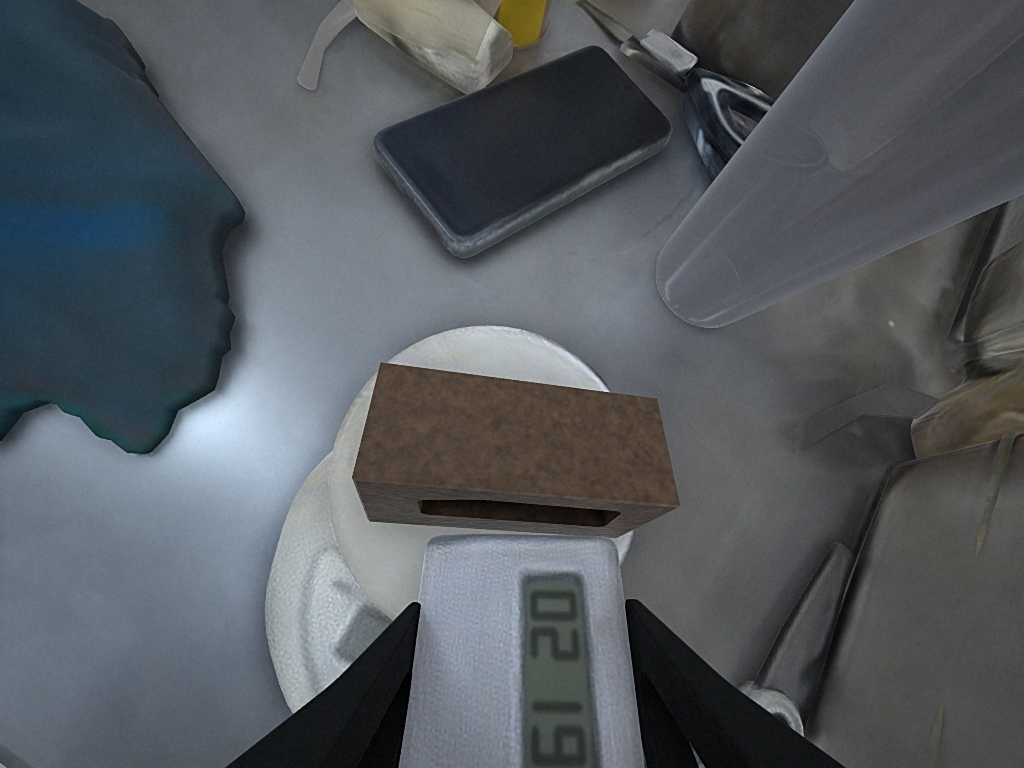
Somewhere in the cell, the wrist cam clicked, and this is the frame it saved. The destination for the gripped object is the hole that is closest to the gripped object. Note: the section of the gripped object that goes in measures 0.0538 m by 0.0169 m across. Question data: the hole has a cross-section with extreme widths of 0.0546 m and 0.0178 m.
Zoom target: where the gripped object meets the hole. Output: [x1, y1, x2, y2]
[320, 338, 750, 768]
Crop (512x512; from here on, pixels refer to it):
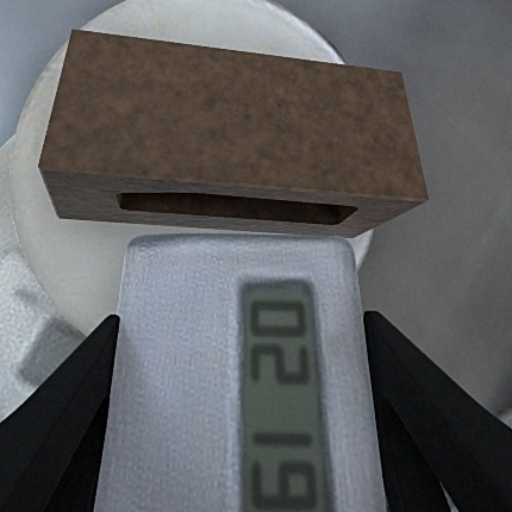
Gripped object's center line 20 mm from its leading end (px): (240, 336)
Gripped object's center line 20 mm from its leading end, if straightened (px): (240, 336)
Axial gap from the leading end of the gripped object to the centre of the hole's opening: 4.5 mm
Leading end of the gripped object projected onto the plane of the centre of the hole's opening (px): (240, 220)
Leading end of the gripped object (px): (240, 239)
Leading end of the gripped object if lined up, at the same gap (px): (238, 228)
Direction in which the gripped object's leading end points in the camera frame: [0.02, -0.83, 0.55]

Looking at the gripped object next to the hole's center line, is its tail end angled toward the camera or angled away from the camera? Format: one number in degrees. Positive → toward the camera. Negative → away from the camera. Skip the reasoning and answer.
0

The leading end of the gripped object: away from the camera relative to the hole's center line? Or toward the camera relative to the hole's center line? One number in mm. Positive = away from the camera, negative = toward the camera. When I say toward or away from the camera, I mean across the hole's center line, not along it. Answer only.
10.9

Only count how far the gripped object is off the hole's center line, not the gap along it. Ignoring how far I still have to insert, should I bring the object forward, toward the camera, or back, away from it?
I should bring it forward.

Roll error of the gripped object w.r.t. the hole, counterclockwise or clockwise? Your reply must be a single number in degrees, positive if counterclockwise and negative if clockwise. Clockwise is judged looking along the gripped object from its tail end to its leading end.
12
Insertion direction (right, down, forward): [0.02, -0.84, 0.55]
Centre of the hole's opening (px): (238, 208)
